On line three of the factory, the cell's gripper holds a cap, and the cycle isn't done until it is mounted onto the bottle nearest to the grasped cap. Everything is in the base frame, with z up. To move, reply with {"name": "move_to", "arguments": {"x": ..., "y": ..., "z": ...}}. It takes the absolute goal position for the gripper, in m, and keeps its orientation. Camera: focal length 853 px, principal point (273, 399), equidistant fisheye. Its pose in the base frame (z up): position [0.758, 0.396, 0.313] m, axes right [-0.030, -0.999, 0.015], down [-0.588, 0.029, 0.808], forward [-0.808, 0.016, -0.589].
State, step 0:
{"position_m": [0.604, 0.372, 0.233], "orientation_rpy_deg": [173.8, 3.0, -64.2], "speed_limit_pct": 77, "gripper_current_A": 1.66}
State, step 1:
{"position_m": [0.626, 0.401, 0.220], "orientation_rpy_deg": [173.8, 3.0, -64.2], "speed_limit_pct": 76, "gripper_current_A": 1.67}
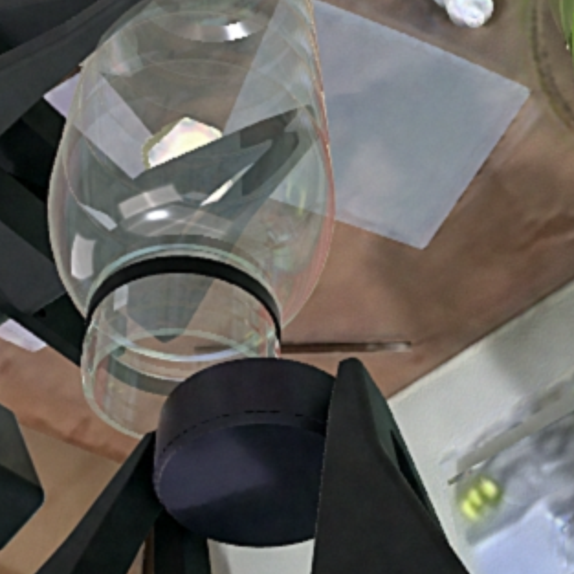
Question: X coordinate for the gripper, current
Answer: 0.626 m
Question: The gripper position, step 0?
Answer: [0.604, 0.372, 0.233]
